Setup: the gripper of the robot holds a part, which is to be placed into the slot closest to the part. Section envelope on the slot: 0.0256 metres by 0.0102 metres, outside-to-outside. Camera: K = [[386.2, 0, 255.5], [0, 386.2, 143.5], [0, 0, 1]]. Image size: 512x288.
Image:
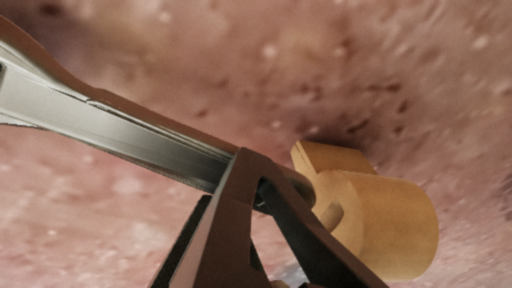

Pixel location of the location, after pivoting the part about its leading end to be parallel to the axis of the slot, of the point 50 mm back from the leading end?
(195, 195)

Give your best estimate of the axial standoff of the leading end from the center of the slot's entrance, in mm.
8.8 mm

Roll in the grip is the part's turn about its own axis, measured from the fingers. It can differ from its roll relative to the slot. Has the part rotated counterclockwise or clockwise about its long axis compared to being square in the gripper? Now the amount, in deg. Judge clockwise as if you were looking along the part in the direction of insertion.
Clockwise, 2 deg

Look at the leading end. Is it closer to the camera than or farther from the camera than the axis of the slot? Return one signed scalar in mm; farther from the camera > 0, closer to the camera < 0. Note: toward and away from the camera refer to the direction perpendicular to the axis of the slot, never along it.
-1.1

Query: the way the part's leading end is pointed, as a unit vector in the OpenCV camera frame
[0.83, 0.38, 0.42]

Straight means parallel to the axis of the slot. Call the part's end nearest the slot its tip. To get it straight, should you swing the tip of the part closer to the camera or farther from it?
closer

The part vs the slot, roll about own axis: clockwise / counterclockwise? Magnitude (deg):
Clockwise, 1 deg

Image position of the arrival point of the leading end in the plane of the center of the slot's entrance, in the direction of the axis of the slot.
(327, 206)

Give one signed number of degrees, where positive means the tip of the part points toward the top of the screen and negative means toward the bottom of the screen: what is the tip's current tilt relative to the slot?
-14

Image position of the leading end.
(310, 205)

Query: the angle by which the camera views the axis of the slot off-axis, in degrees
54 deg

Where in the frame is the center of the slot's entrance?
(325, 224)

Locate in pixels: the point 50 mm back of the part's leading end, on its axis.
(205, 162)
